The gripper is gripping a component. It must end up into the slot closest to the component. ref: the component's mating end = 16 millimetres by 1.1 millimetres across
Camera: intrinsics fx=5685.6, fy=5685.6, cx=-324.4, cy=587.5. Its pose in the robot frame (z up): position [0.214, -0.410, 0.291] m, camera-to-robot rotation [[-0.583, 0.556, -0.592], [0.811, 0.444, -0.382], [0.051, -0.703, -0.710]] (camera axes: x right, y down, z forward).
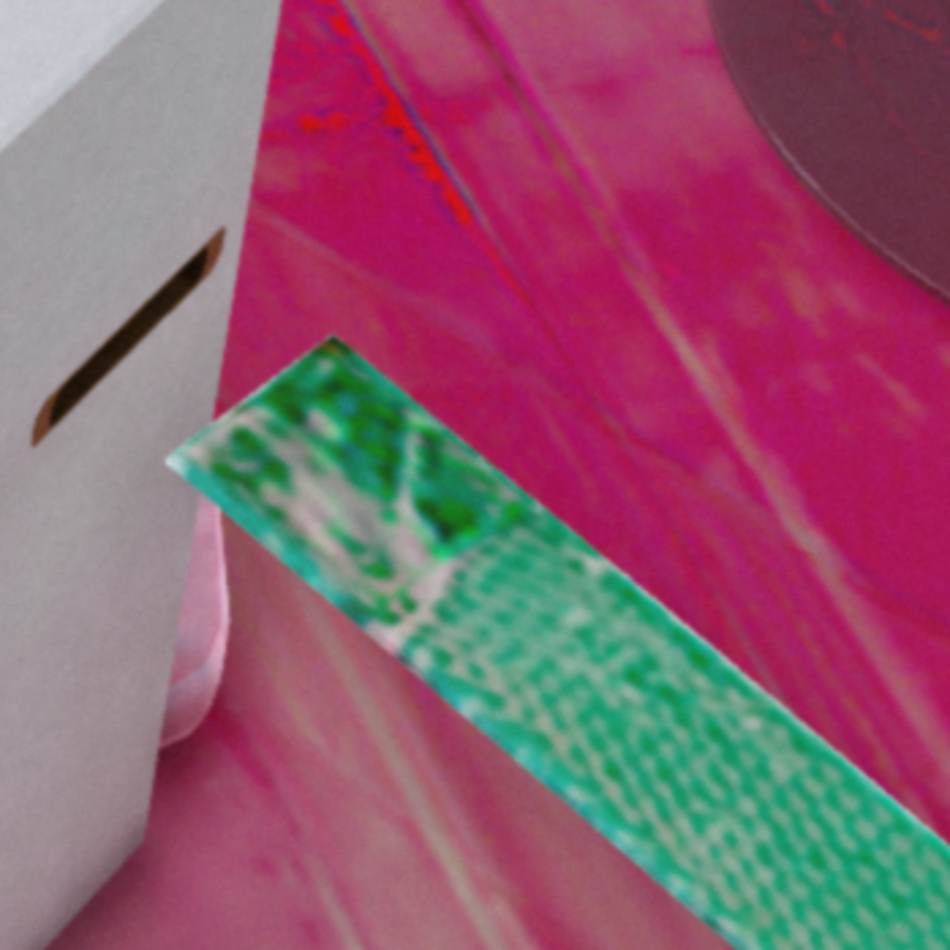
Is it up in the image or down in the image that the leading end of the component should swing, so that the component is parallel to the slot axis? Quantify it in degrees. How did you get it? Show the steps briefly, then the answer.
Leading end at (250,396)
30 mm back along its center line: (619,726)
If it were straight, that would be at (688,619)
The difference has a component of 127.3 px down in the image
At about 17.16 px/mm, that's 127.3 / 17.16 = 7.4 mm
Its tail end leans asin(7.4 / 30) = 14° that way, so its leading end points up in the image
Answer: down, 14°
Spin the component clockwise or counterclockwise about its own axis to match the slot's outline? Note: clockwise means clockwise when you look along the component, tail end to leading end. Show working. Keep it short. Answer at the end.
Across its leading end, its midline runs from (168,457) to (331,337)
Matched to the slot, that would run from (170,453) to (329,341)
So it's rolled about 3° counterclockwise
Answer: clockwise
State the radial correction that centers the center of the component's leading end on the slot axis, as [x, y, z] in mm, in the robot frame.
[0.0, 0.0, 0.0]
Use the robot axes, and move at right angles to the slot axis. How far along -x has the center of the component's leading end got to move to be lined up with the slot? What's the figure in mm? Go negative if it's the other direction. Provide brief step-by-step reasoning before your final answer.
Move down in the image ≈ 0.0 mm, along [0.71, 0.00, -0.70]
Move farther from the camera ≈ 0.0 mm, along [-0.70, 0.00, -0.71]
x: 0.0 × 0.71 + 0.0 × -0.7 = 0.0 mm
Answer: 0.0
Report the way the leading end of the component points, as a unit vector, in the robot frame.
[-0.15, -0.97, 0.20]
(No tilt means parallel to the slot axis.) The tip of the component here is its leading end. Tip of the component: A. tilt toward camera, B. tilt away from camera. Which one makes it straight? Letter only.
B
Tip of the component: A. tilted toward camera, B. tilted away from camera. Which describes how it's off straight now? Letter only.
A
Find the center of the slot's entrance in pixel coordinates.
(129,335)
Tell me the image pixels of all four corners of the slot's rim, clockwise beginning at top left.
(53,396), (209,242), (203,276), (48,430)
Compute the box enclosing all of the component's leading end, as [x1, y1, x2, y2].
[167, 333, 333, 461]
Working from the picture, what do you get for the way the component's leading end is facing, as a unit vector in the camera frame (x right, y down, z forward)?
[-0.69, -0.65, 0.31]
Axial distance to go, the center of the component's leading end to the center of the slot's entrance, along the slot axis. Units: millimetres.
8.7 mm
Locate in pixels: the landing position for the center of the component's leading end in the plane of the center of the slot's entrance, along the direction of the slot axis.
(129,335)
